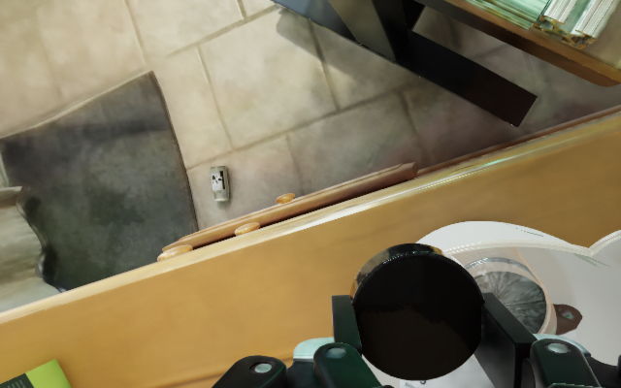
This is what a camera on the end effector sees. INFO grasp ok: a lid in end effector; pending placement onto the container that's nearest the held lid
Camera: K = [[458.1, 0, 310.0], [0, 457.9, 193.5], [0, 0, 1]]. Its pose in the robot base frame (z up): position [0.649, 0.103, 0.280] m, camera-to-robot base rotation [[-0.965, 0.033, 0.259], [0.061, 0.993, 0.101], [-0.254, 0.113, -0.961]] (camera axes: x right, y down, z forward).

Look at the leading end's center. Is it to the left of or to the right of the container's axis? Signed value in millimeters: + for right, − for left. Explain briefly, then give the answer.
Leading end at (411, 304), container at (496, 307)
Gap along the axis ≈ 41.8 mm
Pushed straight on, it lands at (415, 271)
Its miss has a component of 74.7 px left
Scale that way ≈ 2.4 px/mm
Offset = 74.7 / 2.4 = 31.1 mm
=> -31.1
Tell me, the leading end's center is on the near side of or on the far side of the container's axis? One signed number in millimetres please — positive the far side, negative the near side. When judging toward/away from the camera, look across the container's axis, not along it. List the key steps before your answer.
Leading end at (411, 304), container at (496, 307)
Gap along the axis ≈ 41.8 mm
Pushed straight on, it lands at (415, 271)
Its miss has a component of 42.9 px to the near side
Scale that way ≈ 2.26 px/mm
Offset = 42.9 / 2.26 = 19.0 mm
=> -19.0
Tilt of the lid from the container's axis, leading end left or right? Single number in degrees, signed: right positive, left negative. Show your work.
Leading end at (411, 304)
10 mm back along its center line: (417, 315)
If it were straight, that would be at (409, 314)
The difference has a component of 6.9 px right
At about 3.06 px/mm, that's 6.9 / 3.06 = 2.3 mm
Its rear end leans asin(2.3 / 10) = 13° that way, so its leading end points left
=> -13
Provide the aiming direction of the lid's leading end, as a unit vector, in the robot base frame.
[0.23, -0.04, -0.97]
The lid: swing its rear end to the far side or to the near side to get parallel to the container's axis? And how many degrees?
Near side, 4°
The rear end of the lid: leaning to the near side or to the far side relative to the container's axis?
Far side
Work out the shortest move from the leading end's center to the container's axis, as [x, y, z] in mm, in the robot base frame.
[-33.1, 15.2, 0.0]
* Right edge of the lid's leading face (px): (474, 293)
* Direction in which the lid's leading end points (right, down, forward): [0.02, -0.14, 0.99]
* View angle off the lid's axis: 24°
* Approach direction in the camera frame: [0.25, -0.11, 0.96]
